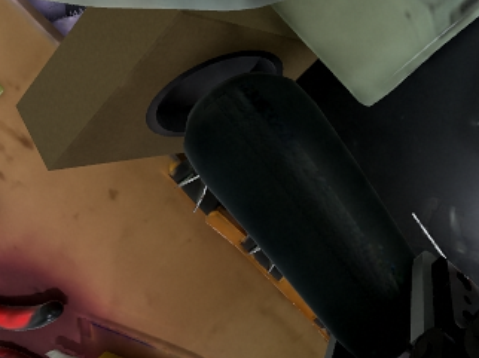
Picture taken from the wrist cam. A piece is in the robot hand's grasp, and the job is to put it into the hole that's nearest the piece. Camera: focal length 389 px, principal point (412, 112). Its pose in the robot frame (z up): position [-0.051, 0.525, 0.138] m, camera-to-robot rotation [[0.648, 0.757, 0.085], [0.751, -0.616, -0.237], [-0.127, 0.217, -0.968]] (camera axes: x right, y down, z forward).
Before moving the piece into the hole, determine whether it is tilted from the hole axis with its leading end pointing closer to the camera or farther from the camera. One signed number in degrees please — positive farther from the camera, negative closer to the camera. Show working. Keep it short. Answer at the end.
If it were straight, the piece would be seen about 65° from end-on
It's seen about 57° from end-on
Its tail end leans 65 - 57 = 8° closer to the camera, so its leading end points farther from the camera
So: +8

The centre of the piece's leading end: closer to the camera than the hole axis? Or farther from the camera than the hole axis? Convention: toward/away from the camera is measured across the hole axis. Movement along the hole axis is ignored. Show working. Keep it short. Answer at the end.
Leading end at (235, 106), hole at (221, 96)
Gap along the axis ≈ 11.4 mm
Pushed straight in, it lands at (222, 85)
Its miss has a component of 9.0 px closer to the camera
Scale that way ≈ 1.13 px/mm
Offset = 9.0 / 1.13 = 8.0 mm
So: closer

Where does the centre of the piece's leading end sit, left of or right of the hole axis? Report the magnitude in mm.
right, 2.7 mm

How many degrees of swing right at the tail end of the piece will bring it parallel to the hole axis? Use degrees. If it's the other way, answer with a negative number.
-4

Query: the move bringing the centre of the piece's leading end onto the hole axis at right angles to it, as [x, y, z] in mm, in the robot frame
[1.4, -6.8, -4.8]

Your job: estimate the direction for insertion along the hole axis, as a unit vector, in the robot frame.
[-0.96, 0.00, -0.28]

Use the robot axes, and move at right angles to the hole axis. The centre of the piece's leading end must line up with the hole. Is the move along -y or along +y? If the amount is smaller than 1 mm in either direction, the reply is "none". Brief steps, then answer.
Move right ≈ -2.7 mm, along [0.16, 0.82, -0.55]
Move farther from the camera ≈ 8.0 mm, along [0.23, -0.58, -0.78]
y: -2.7 × 0.82 + 8.0 × -0.58 = -6.9 mm
So: -y

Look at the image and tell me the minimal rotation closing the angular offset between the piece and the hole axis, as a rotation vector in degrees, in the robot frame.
[2, 4, -7]

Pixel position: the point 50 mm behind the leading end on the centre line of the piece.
(304, 197)

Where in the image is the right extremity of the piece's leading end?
(279, 81)

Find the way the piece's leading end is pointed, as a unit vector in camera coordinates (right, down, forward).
[-0.65, -0.70, 0.29]

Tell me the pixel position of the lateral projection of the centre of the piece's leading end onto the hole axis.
(234, 116)

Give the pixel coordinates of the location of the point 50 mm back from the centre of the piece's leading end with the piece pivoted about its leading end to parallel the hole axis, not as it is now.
(299, 205)
